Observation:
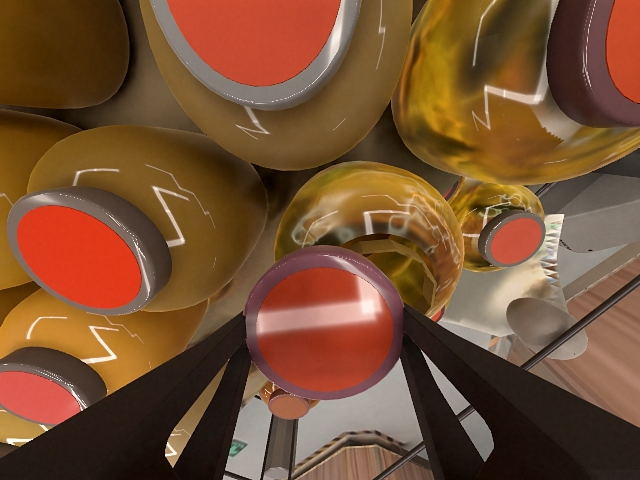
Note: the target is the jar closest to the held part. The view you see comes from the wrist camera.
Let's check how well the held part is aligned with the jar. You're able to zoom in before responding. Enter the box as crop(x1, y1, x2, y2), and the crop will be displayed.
crop(130, 90, 520, 480)
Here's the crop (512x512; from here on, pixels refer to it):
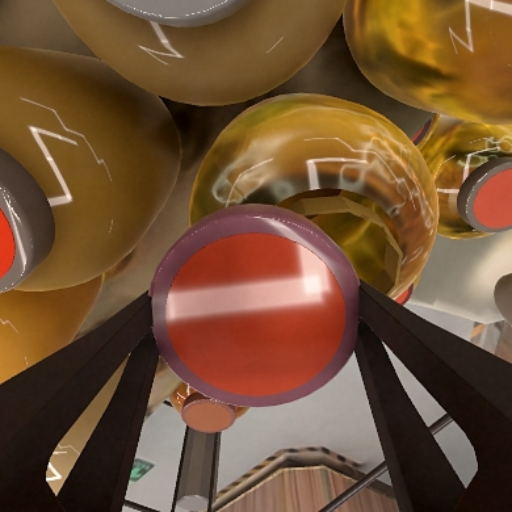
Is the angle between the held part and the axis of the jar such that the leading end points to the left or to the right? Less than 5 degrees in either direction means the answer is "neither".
neither
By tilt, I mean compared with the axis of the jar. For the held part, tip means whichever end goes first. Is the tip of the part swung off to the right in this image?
No.
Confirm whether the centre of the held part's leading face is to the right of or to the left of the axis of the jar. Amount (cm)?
Left, 2.95 cm
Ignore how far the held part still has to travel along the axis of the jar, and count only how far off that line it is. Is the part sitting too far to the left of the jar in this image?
Yes
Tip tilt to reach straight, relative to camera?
13° toward the camera.
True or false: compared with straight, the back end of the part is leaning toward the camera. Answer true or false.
true
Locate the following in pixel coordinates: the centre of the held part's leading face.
(254, 295)
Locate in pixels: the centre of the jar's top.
(326, 275)
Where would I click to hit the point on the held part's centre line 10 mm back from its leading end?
(255, 310)
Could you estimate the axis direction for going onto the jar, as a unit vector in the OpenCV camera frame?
[0.01, -0.41, 0.91]
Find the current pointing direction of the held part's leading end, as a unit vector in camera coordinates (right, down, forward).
[0.01, -0.18, 0.98]
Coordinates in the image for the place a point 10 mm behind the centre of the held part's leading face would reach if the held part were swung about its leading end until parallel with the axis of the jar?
(255, 316)
